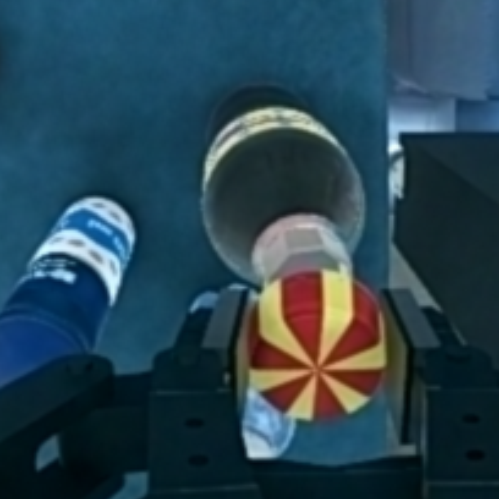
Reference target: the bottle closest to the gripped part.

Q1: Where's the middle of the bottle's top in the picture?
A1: (310, 287)
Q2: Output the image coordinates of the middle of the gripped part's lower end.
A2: (315, 328)
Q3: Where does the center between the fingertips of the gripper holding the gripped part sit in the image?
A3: (315, 337)
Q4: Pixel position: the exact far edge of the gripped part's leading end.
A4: (332, 381)
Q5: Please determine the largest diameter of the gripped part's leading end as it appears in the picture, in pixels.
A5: 134 px
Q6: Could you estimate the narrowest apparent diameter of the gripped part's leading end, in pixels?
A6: 113 px
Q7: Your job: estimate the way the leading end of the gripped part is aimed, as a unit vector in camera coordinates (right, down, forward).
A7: [-0.01, -0.19, 0.98]
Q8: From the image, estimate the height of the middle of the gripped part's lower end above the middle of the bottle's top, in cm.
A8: 2.88 cm
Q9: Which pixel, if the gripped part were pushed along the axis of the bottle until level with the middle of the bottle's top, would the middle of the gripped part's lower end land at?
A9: (300, 281)
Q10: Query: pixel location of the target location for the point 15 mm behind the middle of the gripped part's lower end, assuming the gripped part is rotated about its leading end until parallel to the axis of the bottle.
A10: (324, 360)
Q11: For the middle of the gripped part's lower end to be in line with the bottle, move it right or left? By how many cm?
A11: right, 0.19 cm
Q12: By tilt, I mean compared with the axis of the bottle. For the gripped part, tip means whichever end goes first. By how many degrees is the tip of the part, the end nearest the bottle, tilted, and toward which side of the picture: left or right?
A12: 7° to the right
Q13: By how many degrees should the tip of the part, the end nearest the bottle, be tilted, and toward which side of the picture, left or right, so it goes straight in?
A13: 7° to the left
